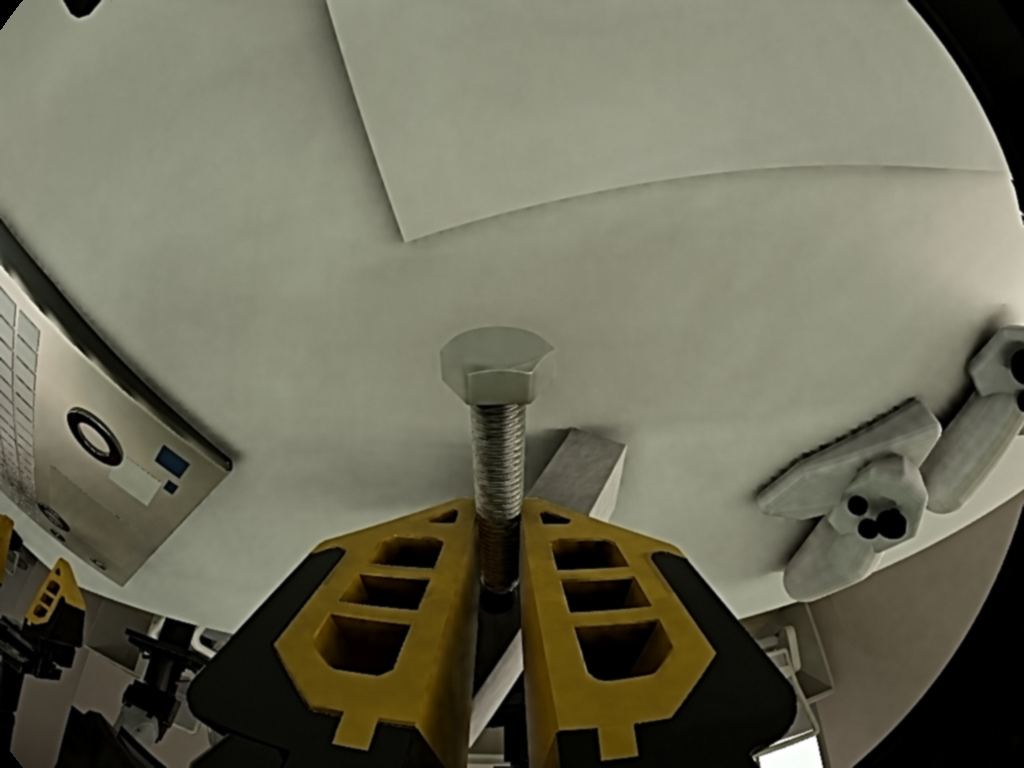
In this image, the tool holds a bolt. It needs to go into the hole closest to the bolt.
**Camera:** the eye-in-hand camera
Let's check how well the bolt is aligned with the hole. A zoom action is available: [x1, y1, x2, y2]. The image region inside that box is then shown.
[400, 460, 590, 650]
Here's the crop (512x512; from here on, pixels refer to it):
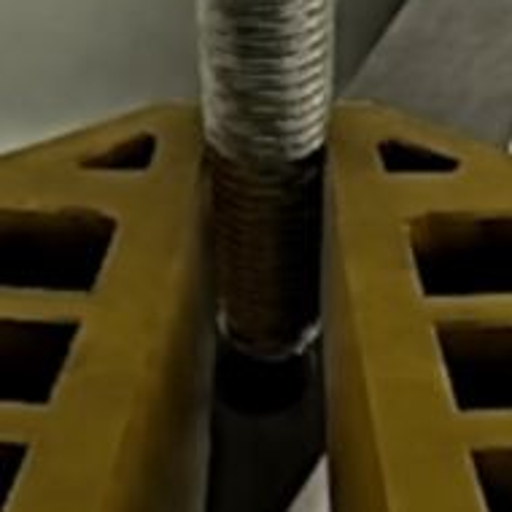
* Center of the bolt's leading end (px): x=270, y=323
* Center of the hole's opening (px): x=258, y=364
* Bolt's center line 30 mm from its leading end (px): x=267, y=90
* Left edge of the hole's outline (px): x=203, y=373
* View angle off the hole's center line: 25°
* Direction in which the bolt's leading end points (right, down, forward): [-0.01, 0.87, 0.50]
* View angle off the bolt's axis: 34°
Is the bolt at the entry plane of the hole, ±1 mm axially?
No
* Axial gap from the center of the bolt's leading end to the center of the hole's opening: 4.6 mm
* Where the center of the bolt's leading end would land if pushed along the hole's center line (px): x=274, y=344
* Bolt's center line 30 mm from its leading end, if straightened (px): x=238, y=133
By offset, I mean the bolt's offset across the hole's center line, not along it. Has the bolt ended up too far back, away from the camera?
Yes
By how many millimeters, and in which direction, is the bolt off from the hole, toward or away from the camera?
1.8 mm away from the camera
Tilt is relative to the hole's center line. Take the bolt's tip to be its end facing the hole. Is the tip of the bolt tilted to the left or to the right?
The tip is tilted to the left.
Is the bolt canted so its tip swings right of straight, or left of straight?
Left
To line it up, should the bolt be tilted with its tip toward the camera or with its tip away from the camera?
Tilt it 7° with its tip away from the camera.
